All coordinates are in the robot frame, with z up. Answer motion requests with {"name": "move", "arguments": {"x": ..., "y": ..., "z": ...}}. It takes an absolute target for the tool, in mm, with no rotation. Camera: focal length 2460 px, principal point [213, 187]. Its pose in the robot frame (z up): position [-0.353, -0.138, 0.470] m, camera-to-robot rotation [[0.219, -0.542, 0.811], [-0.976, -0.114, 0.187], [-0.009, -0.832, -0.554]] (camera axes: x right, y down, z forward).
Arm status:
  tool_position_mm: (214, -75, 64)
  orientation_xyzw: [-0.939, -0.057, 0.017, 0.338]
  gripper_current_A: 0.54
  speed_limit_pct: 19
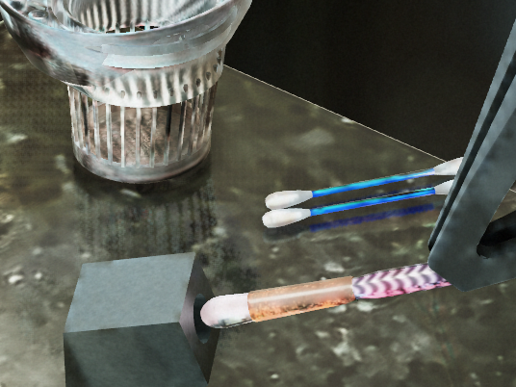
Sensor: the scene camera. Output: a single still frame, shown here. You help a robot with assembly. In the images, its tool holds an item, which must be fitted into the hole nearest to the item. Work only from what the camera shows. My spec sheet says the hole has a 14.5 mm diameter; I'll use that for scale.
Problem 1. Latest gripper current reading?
0.54 A
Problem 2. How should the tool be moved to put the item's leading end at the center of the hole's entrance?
{"name": "move", "arguments": {"x": 216, "y": -75, "z": 61}}
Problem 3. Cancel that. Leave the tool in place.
{"name": "move", "arguments": {"x": 214, "y": -75, "z": 64}}
